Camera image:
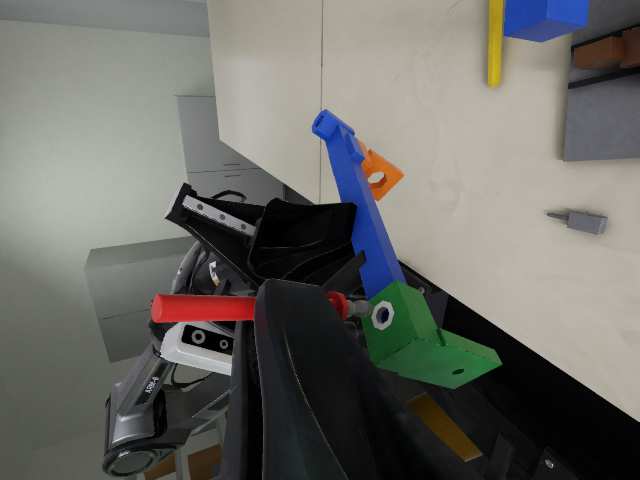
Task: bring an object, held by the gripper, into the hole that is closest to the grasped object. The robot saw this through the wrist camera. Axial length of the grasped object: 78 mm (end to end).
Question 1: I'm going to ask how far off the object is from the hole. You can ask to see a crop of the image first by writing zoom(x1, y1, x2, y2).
zoom(310, 260, 410, 360)
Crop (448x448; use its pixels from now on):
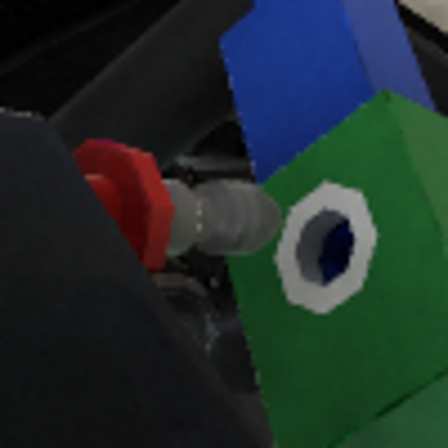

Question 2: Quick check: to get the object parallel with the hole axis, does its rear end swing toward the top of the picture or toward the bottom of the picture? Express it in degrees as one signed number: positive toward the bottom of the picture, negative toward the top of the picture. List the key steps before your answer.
Leading end at x=269, y=218
10 mm back along its center line: x=192, y=217
If it were straight, that would be at x=184, y=185
The difference has a component of 27.1 px toward the bottom of the picture
At about 12.41 px/mm, that's 27.1 / 12.41 = 2.2 mm
Its rear end leans asin(2.2 / 10) = 13° that way, so its leading end points toward the top of the picture
So: -13

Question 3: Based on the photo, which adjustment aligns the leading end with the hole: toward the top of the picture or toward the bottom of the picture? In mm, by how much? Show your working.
Leading end at x=269, y=218, hole at x=325, y=247
Gap along the axis ≈ 7.2 mm
Pushed straight in, it lands at x=326, y=240
Its miss has a component of 7.3 px toward the top of the picture
Scale that way ≈ 11.51 px/mm
Offset = 7.3 / 11.51 = 0.6 mm
So: 0.6 mm down

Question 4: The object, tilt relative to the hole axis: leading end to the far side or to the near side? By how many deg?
11 deg to the far side
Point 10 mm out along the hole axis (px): x=245, y=217
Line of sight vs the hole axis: 45 deg
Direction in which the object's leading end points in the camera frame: [0.72, 0.14, 0.68]
